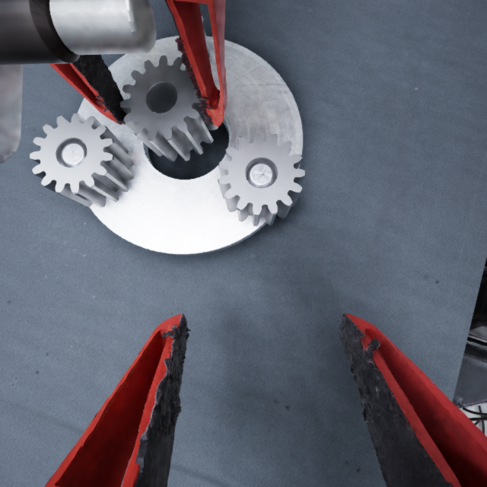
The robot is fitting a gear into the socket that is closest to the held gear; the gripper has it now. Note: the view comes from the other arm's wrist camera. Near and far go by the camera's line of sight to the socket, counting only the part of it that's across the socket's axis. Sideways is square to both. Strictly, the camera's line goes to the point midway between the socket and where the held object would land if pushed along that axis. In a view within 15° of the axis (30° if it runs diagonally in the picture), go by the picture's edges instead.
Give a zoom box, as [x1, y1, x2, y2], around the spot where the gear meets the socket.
[140, 60, 280, 200]
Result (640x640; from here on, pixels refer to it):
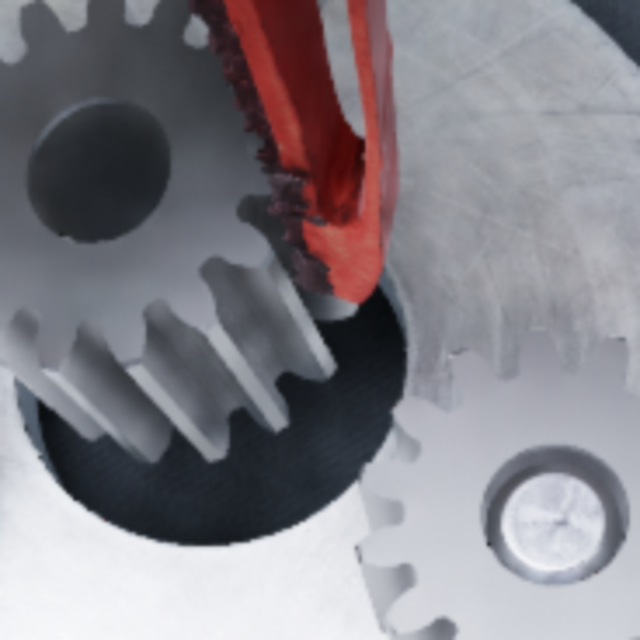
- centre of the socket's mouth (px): (210, 357)
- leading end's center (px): (188, 297)
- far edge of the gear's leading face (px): (125, 152)
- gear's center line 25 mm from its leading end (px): (100, 173)
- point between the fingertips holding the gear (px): (140, 221)
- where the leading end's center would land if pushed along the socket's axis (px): (207, 339)
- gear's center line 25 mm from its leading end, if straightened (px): (129, 161)
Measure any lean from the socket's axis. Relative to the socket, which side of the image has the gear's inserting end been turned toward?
Right
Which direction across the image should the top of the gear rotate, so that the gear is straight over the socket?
Right
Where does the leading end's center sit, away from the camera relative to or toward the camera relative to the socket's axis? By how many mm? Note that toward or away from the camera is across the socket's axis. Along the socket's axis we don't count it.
away, 2.4 mm
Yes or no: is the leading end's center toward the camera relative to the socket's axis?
no
